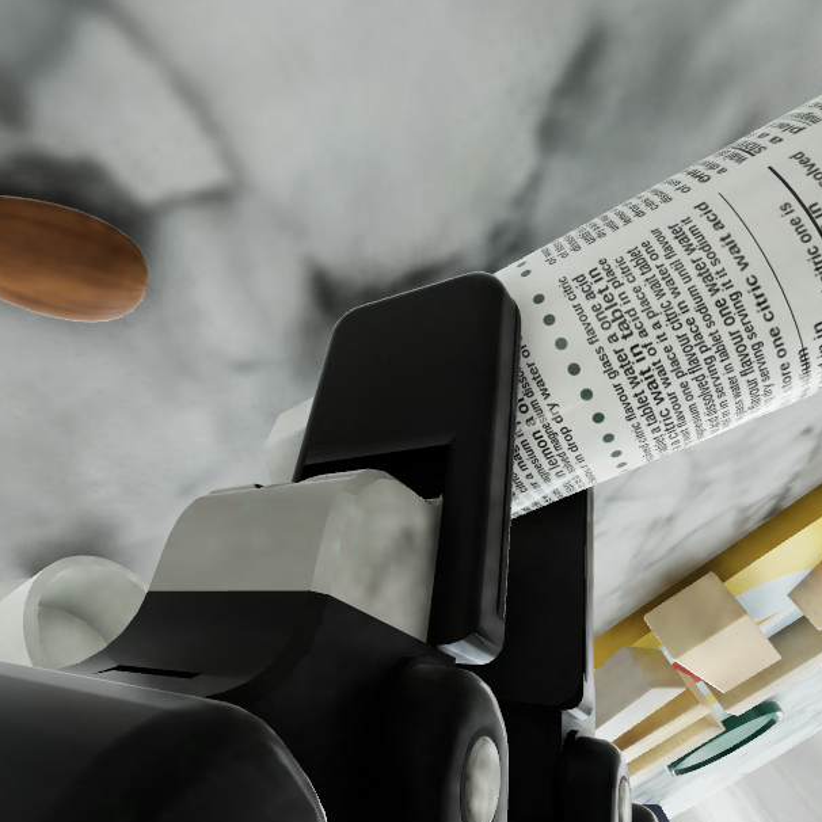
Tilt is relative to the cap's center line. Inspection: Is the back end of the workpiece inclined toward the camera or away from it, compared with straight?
The back end is inclined 10° toward the camera.
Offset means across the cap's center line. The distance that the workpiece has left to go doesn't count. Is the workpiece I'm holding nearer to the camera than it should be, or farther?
It's farther than it should be.
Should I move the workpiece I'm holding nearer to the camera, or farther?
I should move it nearer.
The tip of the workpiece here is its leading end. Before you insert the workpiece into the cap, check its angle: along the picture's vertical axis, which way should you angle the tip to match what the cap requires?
Down
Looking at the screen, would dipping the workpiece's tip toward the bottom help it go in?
Yes
